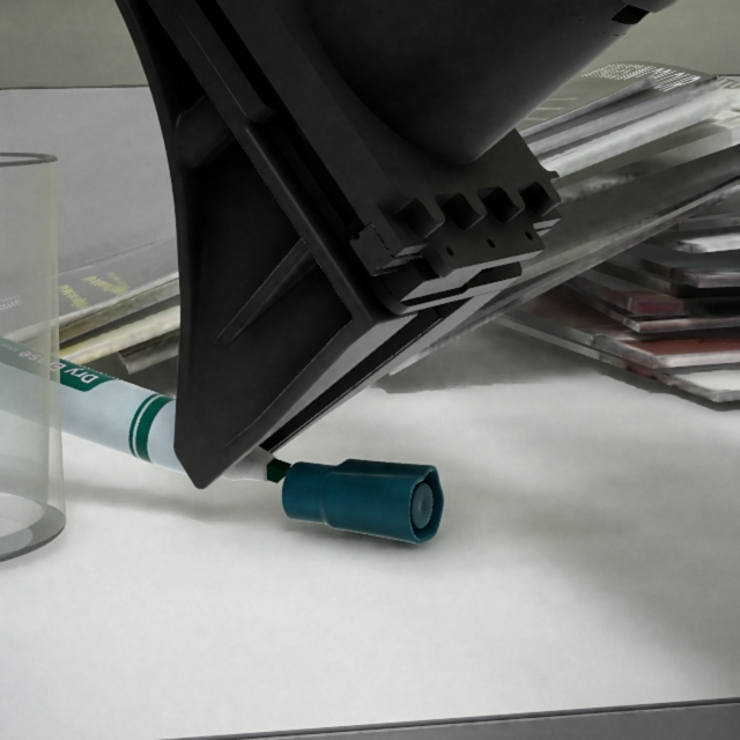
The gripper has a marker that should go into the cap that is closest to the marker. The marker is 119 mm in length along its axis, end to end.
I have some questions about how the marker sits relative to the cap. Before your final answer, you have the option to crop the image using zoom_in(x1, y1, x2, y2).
zoom_in(230, 380, 380, 530)
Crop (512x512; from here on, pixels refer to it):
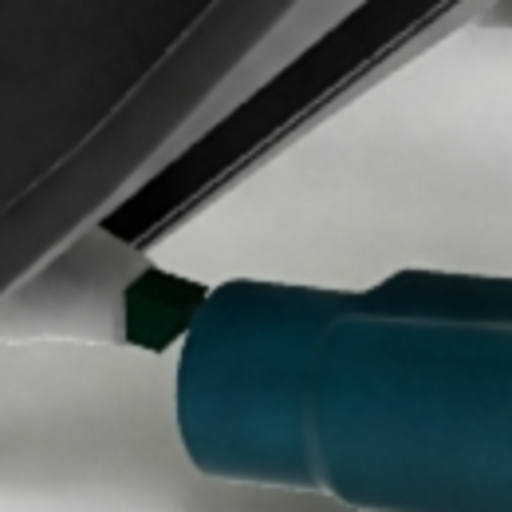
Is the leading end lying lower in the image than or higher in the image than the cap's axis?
higher
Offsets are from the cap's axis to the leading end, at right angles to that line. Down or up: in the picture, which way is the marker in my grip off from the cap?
up
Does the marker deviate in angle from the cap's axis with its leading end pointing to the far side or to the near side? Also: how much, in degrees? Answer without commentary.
far side, 2.9°
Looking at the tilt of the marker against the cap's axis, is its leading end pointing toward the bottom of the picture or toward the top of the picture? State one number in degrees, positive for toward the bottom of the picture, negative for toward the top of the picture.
11.1
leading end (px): (198, 316)
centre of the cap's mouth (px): (227, 379)
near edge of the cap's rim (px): (180, 374)
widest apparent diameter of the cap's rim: 179 px
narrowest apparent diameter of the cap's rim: 92 px
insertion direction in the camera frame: [0.87, 0.07, -0.49]
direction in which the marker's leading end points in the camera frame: [0.85, 0.27, -0.45]
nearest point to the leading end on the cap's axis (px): (183, 373)
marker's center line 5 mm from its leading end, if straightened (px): (138, 309)
